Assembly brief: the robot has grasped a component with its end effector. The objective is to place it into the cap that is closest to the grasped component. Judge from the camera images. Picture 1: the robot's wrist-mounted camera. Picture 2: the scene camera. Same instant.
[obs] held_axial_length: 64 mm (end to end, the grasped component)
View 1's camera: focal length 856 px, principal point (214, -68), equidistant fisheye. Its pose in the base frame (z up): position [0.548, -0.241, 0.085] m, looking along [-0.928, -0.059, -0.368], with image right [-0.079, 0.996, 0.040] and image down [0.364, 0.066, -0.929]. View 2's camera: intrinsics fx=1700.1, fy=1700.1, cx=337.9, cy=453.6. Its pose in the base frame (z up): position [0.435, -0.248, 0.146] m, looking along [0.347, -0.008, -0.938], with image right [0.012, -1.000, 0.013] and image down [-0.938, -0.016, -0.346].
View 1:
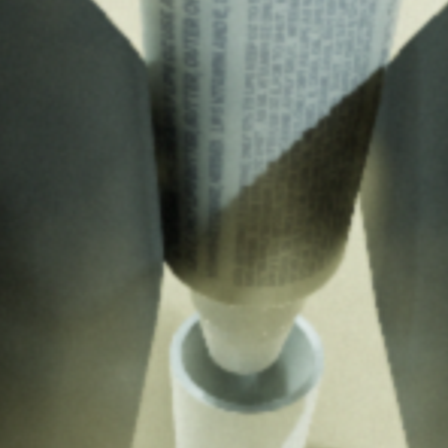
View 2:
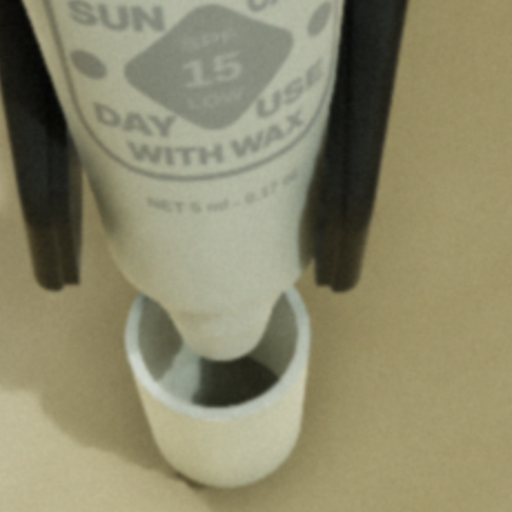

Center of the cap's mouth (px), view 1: (247, 353)
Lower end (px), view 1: (243, 348)
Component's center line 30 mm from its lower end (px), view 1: (265, 104)
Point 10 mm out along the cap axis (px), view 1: (254, 282)
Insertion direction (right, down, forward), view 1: [-0.04, 0.93, 0.37]
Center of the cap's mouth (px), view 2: (217, 333)
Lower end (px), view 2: (222, 326)
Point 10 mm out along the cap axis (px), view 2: (210, 279)
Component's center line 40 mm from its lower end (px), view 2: (191, 0)
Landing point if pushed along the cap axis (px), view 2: (223, 331)
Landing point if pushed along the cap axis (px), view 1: (243, 354)
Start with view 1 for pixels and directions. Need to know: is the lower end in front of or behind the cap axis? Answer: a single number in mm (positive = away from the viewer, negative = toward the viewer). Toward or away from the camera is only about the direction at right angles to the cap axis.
-0.2
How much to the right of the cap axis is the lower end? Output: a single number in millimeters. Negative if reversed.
-0.4
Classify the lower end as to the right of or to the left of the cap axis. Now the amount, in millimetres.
Left, 0.4 mm
